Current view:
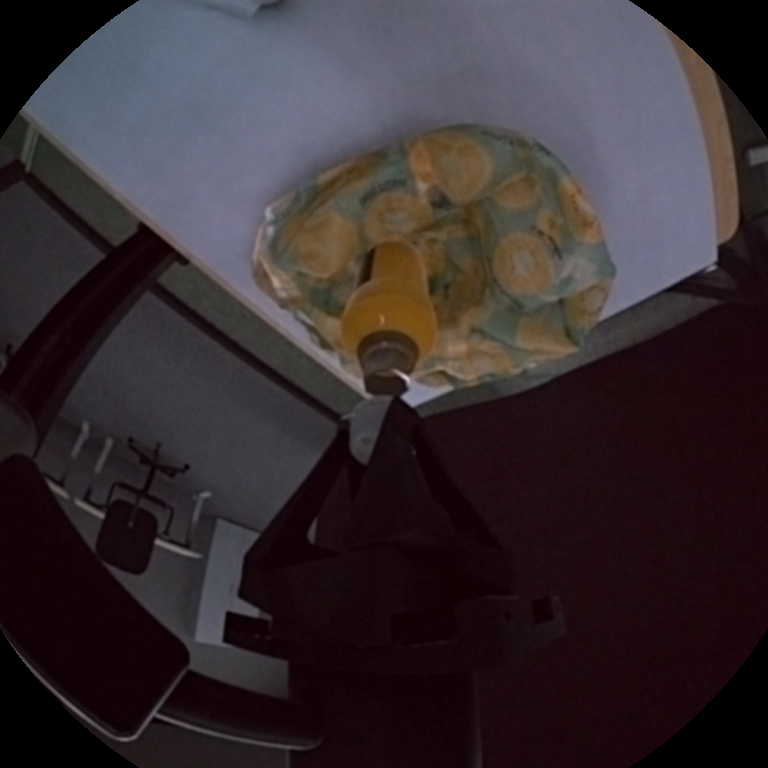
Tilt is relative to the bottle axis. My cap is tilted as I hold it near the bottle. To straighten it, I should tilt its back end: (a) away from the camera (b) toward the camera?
a
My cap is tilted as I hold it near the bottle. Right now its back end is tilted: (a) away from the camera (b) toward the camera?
b
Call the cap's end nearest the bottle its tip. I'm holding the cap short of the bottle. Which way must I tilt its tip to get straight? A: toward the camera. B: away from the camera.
A
